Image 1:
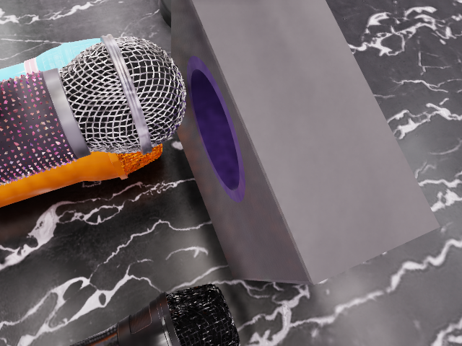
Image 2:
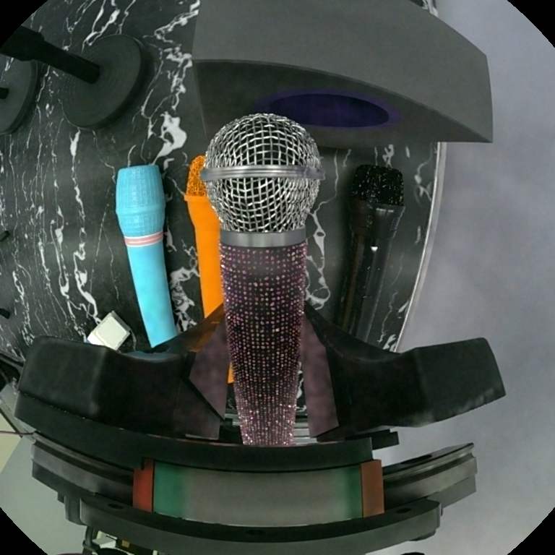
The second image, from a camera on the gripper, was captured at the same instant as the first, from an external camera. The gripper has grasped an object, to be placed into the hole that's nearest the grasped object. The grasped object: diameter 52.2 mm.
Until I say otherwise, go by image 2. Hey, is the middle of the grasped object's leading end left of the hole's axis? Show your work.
Leading end at [262, 115], hole at [327, 113]
Gap along the axis ≈ 3.9 mm
Pushed straight in, it lands at [262, 107]
Its miss has a component of 65.0 px left
Scale that way ≈ 2.35 px/mm
Offset = 65.0 / 2.35 = 27.7 mm
Final answer: Yes

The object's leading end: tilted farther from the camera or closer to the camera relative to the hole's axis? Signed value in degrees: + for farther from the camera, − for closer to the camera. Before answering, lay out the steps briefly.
If it were straight, the object would be seen about 76° from end-on
It's seen about 75° from end-on
Its back end leans 76 - 75 = 1° closer to the camera, so its leading end points farther from the camera
Final answer: 1

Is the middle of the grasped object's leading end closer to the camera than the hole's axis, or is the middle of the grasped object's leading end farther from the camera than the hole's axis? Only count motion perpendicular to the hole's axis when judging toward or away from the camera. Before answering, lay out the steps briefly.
Image 2: leading end at [262, 115], hole at [327, 113]
Image 1: leading end at [182, 80], hole at [213, 131]
Let g be the gap along the axis, d the offset away from image 2's camera, and s the offset to the right in image 2
s ≈ -27.6 mm
In image 2 it looks 1.2 mm out along the axis: 0.96 g + 0.27 d + 0.03 s = 1.2
In image 1 it looks -26.2 mm across the axis (down is positive): 0.58 d + 0.81 s = -26.2
Solving: g = 4.0 mm, d = -6.6 mm
Final answer: Closer

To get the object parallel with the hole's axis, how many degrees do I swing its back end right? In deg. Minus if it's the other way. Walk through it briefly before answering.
Leading end at [262, 115]
50 mm back along its center line: [262, 229]
If it were straight, that would be at [259, 229]
The difference has a component of 2.8 px right
At about 2.27 px/mm, that's 2.8 / 2.27 = 1.2 mm
Its back end leans asin(1.2 / 50) = 1° that way, so its leading end points left
Final answer: -1

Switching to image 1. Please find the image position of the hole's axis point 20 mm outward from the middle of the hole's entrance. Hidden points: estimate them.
[169, 146]

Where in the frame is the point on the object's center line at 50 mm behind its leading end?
[69, 113]

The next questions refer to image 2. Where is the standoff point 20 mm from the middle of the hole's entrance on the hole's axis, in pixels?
[325, 156]

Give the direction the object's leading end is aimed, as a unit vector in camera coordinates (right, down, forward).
[0.01, -0.93, -0.37]

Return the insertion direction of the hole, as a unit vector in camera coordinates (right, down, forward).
[0.03, -0.92, -0.39]

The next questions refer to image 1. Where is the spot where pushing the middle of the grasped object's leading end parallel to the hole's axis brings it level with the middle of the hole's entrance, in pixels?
[190, 78]

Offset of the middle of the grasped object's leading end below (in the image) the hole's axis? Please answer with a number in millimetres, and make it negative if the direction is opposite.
-25.3

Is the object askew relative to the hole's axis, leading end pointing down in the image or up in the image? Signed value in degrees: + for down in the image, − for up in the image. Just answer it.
-1
